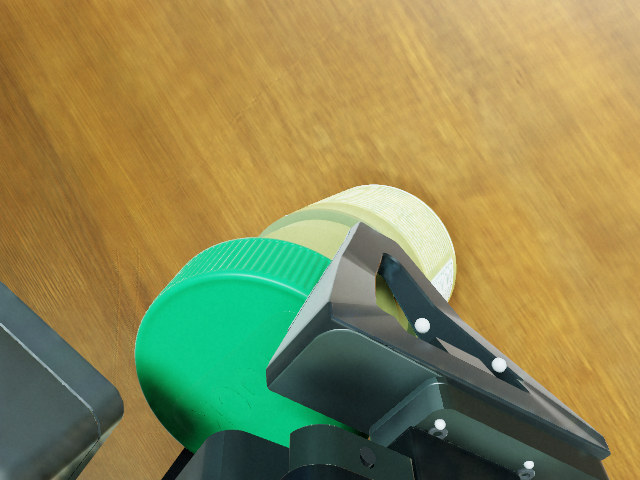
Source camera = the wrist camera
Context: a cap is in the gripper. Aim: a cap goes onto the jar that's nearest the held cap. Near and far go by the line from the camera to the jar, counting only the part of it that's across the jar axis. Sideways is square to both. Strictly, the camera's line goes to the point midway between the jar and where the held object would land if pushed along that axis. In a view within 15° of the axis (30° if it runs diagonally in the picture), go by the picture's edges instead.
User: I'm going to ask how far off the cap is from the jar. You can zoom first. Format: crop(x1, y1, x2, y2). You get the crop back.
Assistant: crop(140, 90, 530, 480)
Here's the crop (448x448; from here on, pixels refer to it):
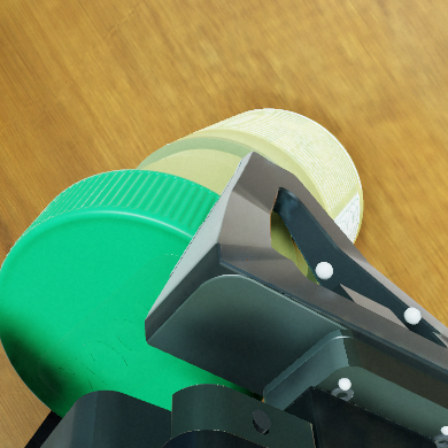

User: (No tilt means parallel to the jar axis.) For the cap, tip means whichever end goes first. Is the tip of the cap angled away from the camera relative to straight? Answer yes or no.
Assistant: yes

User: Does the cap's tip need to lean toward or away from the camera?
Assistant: It needs to lean toward the camera.

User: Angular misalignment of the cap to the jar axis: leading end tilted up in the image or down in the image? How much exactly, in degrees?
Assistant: 15° up

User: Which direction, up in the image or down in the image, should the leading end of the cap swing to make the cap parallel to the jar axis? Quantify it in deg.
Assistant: 15° down
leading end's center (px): (153, 291)
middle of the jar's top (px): (195, 259)
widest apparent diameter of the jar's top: 214 px
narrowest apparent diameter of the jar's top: 179 px
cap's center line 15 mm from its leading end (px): (134, 328)
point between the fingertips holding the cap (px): (197, 258)
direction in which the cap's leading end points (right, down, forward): [0.22, -0.40, 0.89]
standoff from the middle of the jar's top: 24.0 mm
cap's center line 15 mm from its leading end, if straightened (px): (121, 316)
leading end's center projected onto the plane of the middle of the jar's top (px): (194, 259)
